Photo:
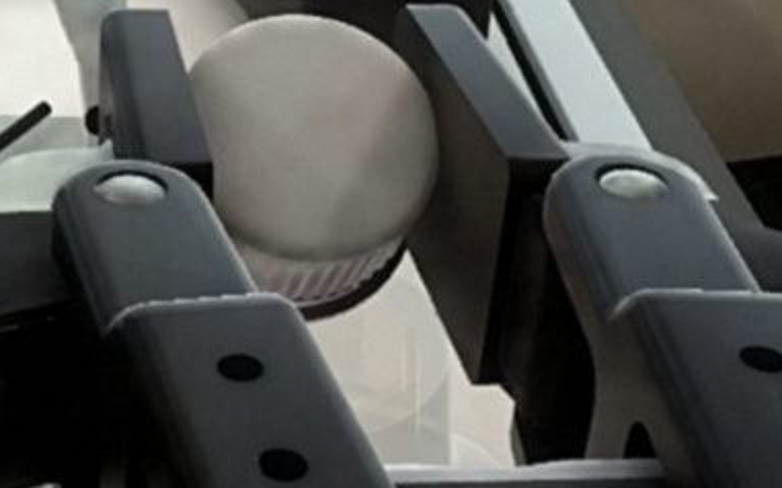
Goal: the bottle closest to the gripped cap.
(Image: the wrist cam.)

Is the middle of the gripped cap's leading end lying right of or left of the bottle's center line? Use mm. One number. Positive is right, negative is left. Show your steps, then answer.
Bottom at (279, 197), bottle at (320, 349)
Gap along the axis ≈ 18.1 mm
Pushed straight on, it lands at (288, 328)
Its miss has a component of 30.2 px left
Scale that way ≈ 9.39 px/mm
Offset = 30.2 / 9.39 = 3.2 mm
Answer: -3.2
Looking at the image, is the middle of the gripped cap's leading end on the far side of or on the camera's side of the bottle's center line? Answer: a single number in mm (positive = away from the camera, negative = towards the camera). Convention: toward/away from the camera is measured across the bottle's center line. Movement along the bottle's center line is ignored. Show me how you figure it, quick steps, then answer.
Bottom at (279, 197), bottle at (320, 349)
Gap along the axis ≈ 18.1 mm
Pushed straight on, it lands at (288, 328)
Its miss has a component of 22.6 px away from the camera
Scale that way ≈ 6.47 px/mm
Offset = 22.6 / 6.47 = 3.5 mm
Answer: 3.5
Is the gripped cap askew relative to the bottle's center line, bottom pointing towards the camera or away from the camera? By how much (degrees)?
29° away
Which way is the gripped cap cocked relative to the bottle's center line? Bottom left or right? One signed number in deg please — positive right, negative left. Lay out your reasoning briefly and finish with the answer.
Bottom at (279, 197)
10 mm back along its center line: (296, 157)
If it were straight, that would be at (273, 118)
The difference has a component of 20.8 px right
At about 10.3 px/mm, that's 20.8 / 10.3 = 2.0 mm
Its rear end leans asin(2.0 / 10) = 12° that way, so its bottom points left
Answer: -12
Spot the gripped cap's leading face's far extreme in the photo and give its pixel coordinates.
(286, 77)
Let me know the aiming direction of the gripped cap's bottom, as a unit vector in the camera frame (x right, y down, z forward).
[-0.08, 0.44, 0.90]
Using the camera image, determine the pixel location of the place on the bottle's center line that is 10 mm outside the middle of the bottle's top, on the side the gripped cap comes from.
(316, 278)
